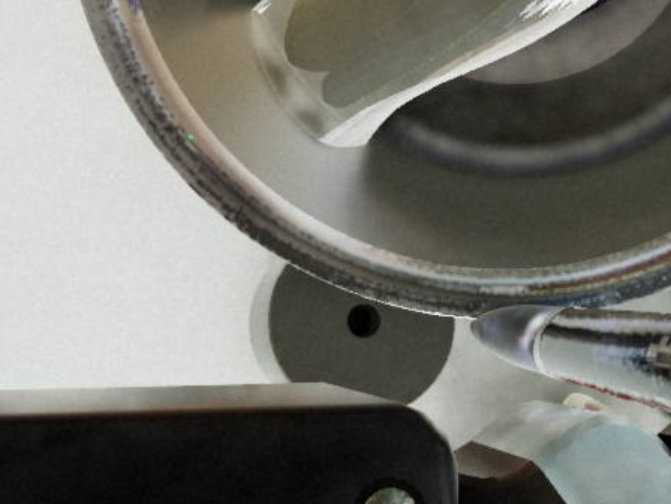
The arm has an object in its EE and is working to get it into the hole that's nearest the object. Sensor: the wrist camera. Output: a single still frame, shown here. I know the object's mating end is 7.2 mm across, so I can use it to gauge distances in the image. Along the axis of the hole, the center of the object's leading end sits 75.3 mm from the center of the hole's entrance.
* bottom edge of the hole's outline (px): (363, 337)
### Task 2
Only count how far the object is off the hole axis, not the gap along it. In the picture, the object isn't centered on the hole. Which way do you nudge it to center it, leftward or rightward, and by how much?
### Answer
Leftward, 5.6 mm
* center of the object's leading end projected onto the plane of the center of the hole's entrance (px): (384, 333)
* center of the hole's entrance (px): (363, 320)
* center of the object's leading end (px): (477, 327)
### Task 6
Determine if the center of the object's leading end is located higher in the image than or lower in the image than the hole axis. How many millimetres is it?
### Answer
lower, 3.4 mm
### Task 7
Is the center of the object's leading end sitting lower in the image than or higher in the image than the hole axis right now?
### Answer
lower
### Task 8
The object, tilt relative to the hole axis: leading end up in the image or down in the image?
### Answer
up
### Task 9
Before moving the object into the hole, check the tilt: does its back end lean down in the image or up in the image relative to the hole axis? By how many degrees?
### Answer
down, 4°
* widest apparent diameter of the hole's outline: 34 px
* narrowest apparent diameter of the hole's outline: 33 px
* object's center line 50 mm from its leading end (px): (567, 343)
